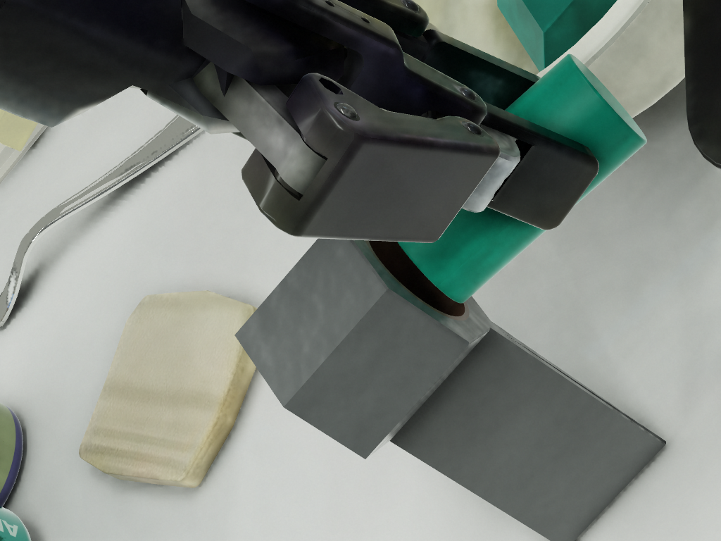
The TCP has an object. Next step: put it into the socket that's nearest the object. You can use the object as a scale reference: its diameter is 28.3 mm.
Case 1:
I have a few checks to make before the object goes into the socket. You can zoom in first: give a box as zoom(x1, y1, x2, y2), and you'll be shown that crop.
zoom(300, 0, 660, 360)
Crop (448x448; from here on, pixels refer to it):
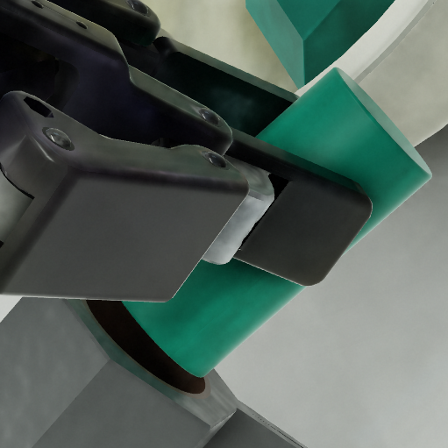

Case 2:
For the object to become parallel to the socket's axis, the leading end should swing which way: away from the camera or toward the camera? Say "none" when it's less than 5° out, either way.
away

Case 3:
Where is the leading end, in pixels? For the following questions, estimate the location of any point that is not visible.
(154, 323)

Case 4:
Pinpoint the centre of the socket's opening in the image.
(145, 339)

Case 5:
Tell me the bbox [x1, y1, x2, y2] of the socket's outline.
[84, 285, 205, 393]

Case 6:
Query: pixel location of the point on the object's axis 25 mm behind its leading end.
(250, 239)

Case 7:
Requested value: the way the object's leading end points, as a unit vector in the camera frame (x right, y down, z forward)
[-0.74, 0.65, 0.19]

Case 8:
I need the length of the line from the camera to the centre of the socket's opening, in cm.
64.4 cm

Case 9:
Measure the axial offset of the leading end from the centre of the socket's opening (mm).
3.6

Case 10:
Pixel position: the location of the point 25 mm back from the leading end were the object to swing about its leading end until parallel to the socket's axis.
(236, 230)

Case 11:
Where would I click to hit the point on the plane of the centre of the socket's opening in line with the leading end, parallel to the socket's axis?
(142, 336)

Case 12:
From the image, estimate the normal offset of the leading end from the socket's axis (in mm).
0.7
